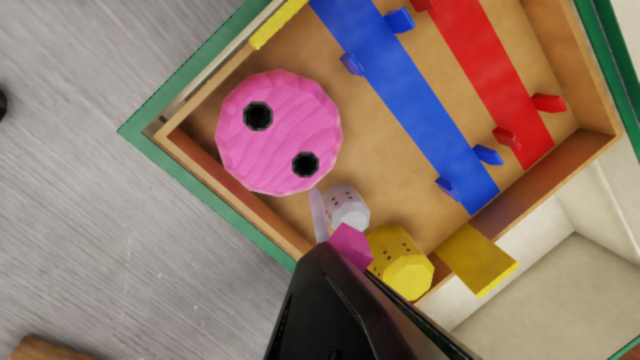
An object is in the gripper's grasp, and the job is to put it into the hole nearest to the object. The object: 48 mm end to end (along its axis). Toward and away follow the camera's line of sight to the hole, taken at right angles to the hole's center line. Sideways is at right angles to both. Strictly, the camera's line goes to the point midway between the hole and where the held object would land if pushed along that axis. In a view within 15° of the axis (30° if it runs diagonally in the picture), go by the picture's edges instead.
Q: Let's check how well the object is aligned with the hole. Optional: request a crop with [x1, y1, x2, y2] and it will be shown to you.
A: [270, 130, 390, 250]
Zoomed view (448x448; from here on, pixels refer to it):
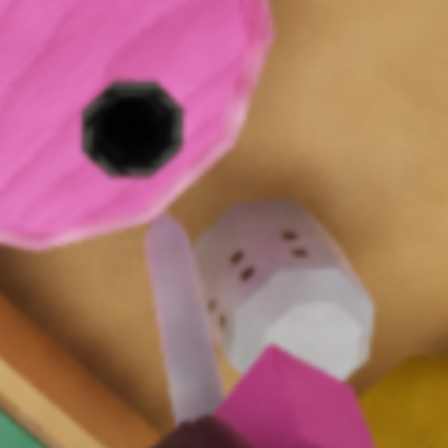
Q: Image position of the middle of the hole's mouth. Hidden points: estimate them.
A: (133, 130)
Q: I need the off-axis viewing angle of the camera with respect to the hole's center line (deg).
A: 20.4°
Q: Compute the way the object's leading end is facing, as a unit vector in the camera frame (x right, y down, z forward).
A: [-0.11, -0.44, 0.89]
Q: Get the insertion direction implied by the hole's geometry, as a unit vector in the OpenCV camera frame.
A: [-0.20, -0.35, 0.91]
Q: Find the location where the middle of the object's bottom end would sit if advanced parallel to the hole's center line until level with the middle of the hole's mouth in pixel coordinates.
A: (150, 196)
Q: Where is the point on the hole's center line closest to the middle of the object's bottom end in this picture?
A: (144, 151)
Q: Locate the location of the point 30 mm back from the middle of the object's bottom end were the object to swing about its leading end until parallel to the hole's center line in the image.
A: (237, 375)
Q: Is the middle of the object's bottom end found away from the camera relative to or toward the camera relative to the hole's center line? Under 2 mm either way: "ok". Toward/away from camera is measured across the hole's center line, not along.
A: Away
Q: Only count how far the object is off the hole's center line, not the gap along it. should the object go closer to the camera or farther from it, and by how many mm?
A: closer to the camera, 7 mm
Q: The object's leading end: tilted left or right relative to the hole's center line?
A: Right
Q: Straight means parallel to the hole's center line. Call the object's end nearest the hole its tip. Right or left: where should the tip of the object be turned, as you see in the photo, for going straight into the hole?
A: left
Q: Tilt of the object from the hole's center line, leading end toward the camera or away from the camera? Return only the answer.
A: Toward
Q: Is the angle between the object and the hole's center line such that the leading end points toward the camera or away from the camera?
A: Toward
